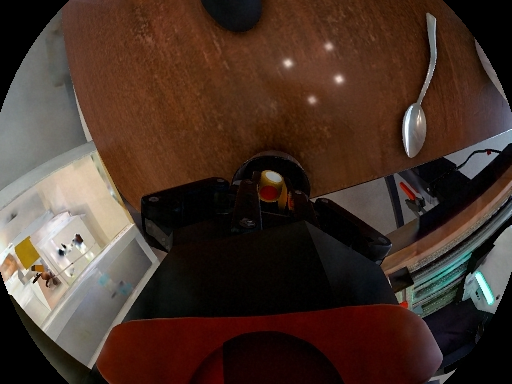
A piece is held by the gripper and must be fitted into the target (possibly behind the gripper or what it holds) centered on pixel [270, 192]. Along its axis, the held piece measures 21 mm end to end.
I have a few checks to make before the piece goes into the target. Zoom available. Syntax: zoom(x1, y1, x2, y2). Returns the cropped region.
zoom(180, 60, 400, 280)
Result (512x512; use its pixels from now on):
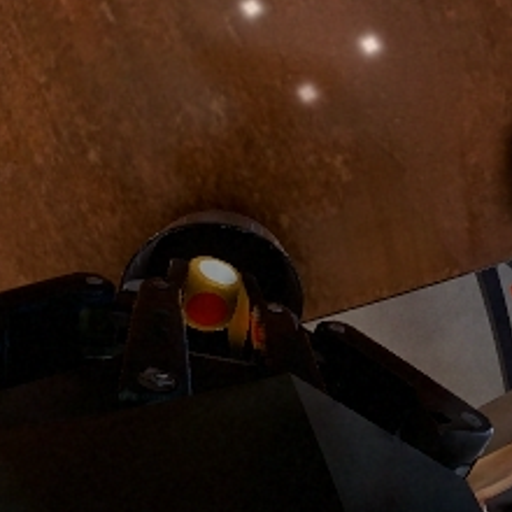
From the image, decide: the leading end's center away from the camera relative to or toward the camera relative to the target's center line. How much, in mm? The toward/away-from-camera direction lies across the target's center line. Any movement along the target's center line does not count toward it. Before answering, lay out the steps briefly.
Leading end at (209, 279), target at (209, 307)
Gap along the axis ≈ 14.2 mm
Pushed straight in, it lands at (212, 265)
Its miss has a component of 41.7 px toward the camera
Scale that way ≈ 2.02 px/mm
Offset = 41.7 / 2.02 = 20.6 mm
Answer: toward, 20.6 mm
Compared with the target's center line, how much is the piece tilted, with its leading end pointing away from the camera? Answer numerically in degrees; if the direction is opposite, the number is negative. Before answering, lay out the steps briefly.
Leading end at (209, 279)
20 mm back along its center line: (207, 307)
If it were straight, that would be at (203, 302)
The difference has a component of 4.3 px away from the camera
At about 2.41 px/mm, that's 4.3 / 2.41 = 1.8 mm
Its tail end leans asin(1.8 / 20) = 5° that way, so its leading end points toward the camera
Answer: -5
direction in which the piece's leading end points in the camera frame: [0.10, -0.56, 0.82]
